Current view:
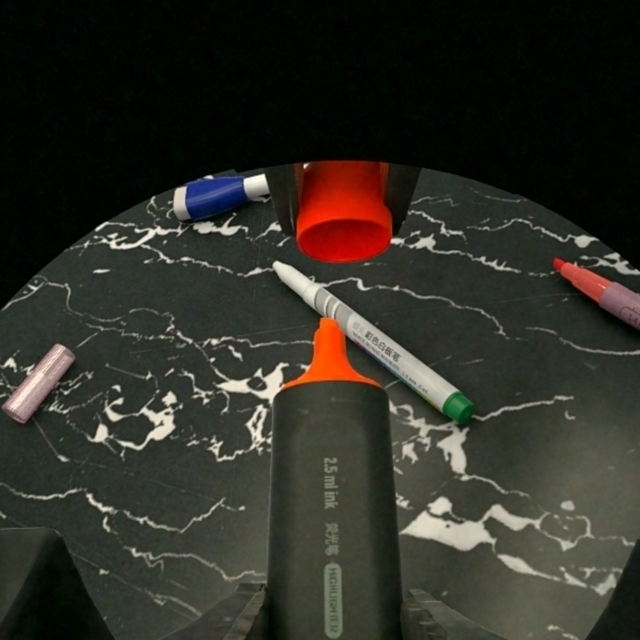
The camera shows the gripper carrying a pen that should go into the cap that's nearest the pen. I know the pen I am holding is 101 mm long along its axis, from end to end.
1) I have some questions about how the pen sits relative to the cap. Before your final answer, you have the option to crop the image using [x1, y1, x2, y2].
[180, 200, 460, 480]
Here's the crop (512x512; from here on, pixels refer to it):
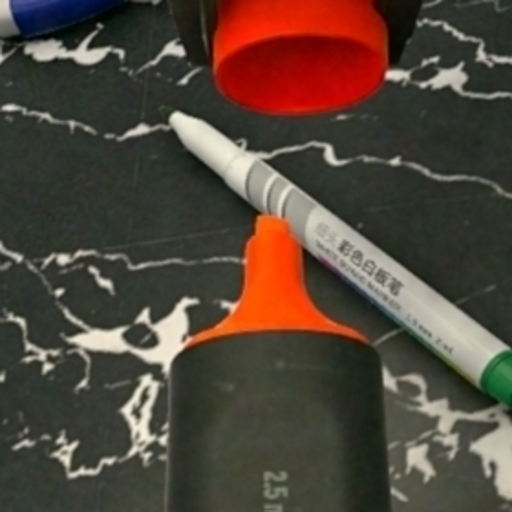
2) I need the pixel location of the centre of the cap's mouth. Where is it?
[301, 74]
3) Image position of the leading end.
[272, 215]
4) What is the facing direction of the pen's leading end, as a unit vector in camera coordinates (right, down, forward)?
[0.00, -0.73, 0.68]
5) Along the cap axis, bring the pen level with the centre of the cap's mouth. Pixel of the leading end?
[273, 85]
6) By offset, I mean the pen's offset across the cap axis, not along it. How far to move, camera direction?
2.2 mm toward the camera.
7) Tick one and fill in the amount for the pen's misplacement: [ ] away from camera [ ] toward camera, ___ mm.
Away from camera, 2.2 mm
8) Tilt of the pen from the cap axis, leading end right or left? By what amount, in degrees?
left, 0.9°
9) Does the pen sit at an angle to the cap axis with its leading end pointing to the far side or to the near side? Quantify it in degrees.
far side, 0.9°
